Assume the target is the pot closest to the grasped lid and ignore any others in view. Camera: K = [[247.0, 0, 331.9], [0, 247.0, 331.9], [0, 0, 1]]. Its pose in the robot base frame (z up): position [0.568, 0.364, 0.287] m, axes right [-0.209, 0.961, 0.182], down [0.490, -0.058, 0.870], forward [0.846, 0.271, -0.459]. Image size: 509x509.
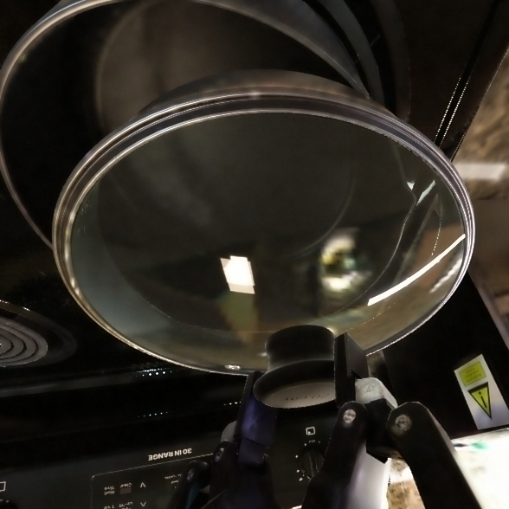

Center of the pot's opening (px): (251, 254)
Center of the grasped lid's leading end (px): (292, 275)
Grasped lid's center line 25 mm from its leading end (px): (296, 305)
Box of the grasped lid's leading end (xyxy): [94, 71, 440, 342]
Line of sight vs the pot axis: 44°
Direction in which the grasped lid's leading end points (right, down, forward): [-0.17, -0.87, 0.47]
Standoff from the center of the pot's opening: 12.3 mm
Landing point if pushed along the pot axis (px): (290, 261)
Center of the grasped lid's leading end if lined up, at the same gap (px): (252, 268)

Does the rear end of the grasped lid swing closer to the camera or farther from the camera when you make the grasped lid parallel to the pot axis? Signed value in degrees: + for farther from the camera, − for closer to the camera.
+1

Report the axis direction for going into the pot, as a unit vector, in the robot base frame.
[0.00, 0.00, -1.00]

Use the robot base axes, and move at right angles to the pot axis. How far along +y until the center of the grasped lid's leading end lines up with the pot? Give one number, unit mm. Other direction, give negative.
-25.3

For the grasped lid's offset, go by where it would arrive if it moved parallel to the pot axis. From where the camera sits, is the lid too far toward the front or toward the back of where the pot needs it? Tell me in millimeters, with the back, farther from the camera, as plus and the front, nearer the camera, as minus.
+7.5 mm

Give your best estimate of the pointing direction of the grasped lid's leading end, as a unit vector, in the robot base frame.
[0.01, 0.01, -1.00]

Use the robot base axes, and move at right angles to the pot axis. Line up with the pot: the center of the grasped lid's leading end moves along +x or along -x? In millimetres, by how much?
5.7 mm -x

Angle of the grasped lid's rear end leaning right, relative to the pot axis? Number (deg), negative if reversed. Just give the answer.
-1
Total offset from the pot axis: 26.0 mm
